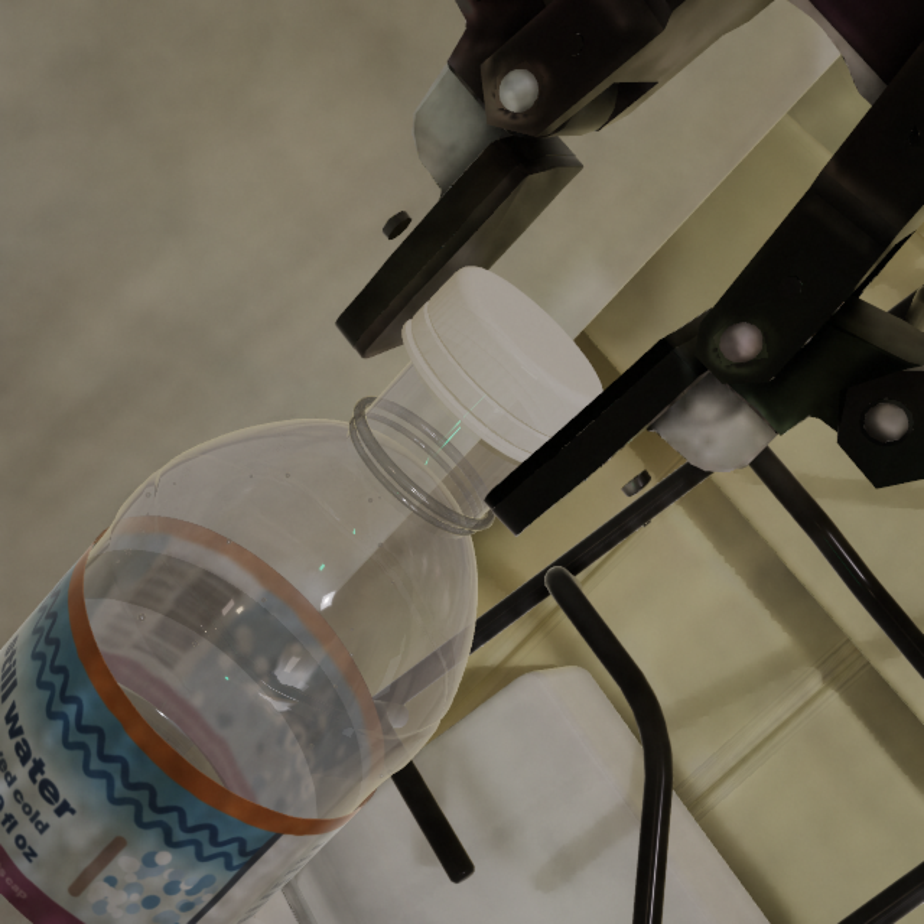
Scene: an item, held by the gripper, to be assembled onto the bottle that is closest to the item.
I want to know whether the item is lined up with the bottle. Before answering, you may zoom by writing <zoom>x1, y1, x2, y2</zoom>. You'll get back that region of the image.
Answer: <zoom>160, 230, 630, 700</zoom>
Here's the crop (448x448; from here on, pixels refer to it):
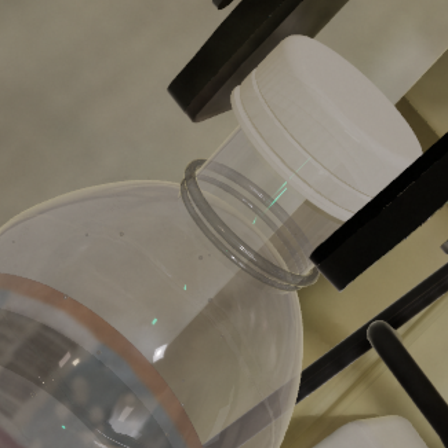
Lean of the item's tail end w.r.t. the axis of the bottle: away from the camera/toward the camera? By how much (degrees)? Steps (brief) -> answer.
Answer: If it were straight, the item would be seen about 75° from end-on
It's seen about 72° from end-on
Its tail end leans 75 - 72 = 3° toward the camera, so its leading end points away from the camera
Final answer: toward, 3°
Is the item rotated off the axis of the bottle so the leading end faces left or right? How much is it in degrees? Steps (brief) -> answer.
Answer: Leading end at (303, 154)
10 mm back along its center line: (348, 108)
If it were straight, that would be at (347, 107)
The difference has a component of 1.7 px right
At about 6.76 px/mm, that's 1.7 / 6.76 = 0.3 mm
Its tail end leans asin(0.3 / 10) = 2° that way, so its leading end points left
Final answer: left, 2°
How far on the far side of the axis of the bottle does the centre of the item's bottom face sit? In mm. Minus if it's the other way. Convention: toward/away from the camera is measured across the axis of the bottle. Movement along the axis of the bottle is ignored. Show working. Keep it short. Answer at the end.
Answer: Leading end at (303, 154), bottle at (256, 216)
Gap along the axis ≈ 16.3 mm
Pushed straight on, it lands at (233, 229)
Its miss has a component of 24.7 px toward the camera
Scale that way ≈ 2.04 px/mm
Offset = 24.7 / 2.04 = 12.1 mm
Final answer: -12.1
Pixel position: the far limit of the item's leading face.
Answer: (321, 135)
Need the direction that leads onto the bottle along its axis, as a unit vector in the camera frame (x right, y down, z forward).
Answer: [-0.65, 0.70, 0.30]
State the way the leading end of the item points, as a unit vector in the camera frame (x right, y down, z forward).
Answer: [-0.66, 0.66, 0.35]
